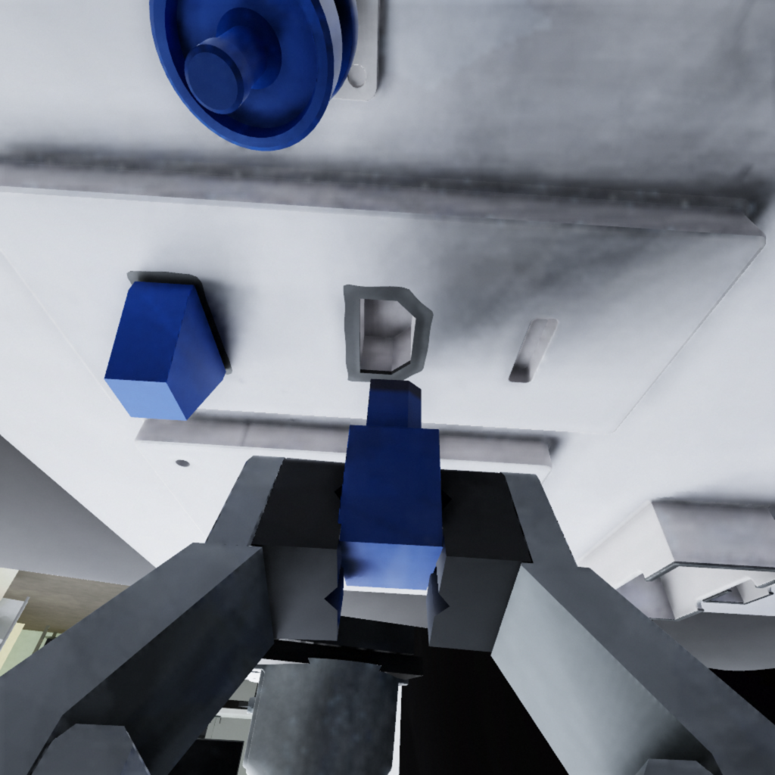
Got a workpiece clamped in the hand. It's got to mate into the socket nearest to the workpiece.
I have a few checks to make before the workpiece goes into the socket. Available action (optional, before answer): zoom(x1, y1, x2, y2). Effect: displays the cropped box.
zoom(250, 230, 730, 710)
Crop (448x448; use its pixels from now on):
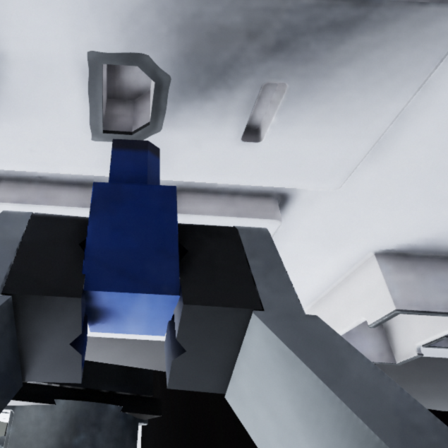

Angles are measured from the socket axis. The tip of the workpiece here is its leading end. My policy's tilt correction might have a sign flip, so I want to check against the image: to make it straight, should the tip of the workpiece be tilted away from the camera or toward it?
The tip should be tilted away from the camera.

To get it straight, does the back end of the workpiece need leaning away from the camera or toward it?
Toward the camera

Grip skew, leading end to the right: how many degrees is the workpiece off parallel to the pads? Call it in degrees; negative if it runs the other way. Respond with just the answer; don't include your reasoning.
0

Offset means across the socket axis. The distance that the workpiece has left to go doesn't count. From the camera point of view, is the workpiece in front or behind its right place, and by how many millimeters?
Behind, 4 mm

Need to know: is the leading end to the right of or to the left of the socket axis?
Right

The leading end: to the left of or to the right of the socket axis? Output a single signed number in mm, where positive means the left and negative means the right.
-2

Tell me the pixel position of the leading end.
[135, 168]

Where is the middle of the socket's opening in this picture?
[127, 103]

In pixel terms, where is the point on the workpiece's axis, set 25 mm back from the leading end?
[128, 309]

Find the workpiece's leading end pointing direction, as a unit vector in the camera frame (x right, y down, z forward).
[0.05, -0.78, 0.62]

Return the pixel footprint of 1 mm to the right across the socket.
5.0

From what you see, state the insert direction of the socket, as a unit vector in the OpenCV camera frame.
[0.04, -0.76, 0.65]

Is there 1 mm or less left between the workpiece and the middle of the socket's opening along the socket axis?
No

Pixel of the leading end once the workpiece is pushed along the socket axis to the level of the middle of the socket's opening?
[137, 118]
